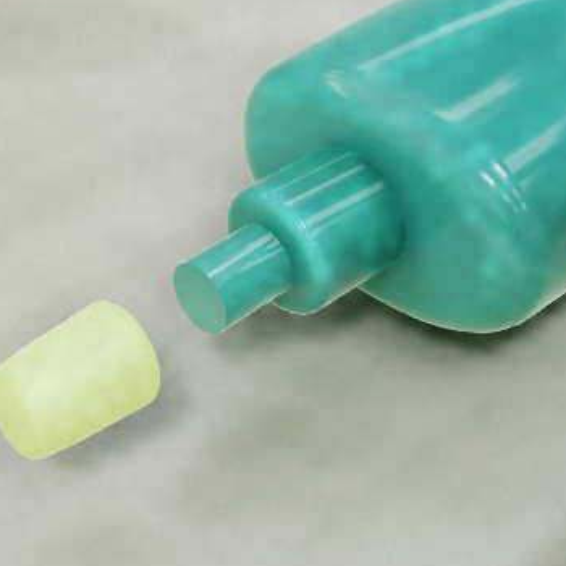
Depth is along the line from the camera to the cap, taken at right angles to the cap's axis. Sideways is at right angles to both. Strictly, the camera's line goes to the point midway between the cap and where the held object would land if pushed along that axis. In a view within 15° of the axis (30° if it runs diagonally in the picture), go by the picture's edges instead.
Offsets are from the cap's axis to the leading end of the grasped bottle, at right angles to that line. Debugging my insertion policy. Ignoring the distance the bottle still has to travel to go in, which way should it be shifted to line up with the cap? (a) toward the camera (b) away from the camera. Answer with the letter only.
b
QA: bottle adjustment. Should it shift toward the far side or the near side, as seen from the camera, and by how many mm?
Far side, 1.5 mm
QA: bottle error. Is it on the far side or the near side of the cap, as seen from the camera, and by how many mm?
Near side, 1.5 mm
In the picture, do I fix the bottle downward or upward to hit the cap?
Fix it downward in the picture.
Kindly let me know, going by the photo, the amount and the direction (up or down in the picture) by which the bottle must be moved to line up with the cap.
Down, 0.8 mm
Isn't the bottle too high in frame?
Yes
